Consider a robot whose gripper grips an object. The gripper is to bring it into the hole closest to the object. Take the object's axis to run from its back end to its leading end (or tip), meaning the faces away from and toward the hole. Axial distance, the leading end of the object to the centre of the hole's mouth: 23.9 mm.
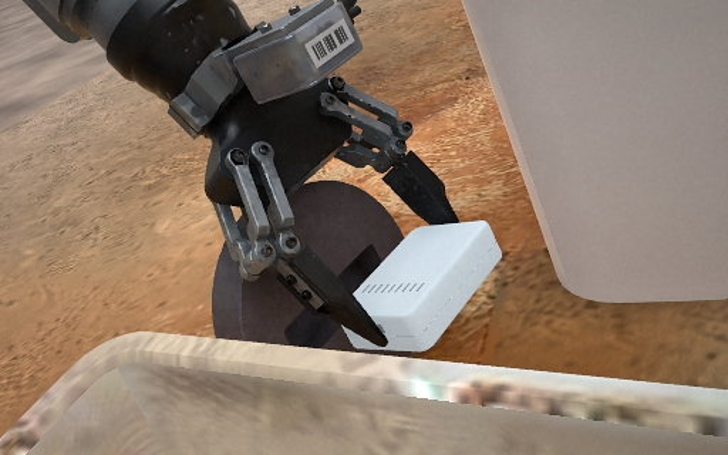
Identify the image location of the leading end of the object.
[383, 284]

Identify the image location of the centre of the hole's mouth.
[339, 301]

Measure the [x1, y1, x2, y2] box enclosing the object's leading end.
[332, 228, 428, 346]

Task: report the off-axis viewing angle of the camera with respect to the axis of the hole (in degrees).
43 degrees

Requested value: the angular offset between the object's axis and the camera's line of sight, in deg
46 degrees

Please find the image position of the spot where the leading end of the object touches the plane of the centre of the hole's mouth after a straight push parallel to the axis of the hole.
[352, 286]

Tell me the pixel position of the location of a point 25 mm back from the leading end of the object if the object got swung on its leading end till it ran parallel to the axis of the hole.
[419, 283]

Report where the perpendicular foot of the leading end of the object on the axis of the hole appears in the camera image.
[370, 300]

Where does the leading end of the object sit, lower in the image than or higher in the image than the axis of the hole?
higher

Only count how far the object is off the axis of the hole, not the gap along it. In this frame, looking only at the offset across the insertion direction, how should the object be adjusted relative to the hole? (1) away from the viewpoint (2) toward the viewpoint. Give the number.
2

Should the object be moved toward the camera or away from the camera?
toward the camera

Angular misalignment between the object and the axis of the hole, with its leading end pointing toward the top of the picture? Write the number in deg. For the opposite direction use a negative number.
1
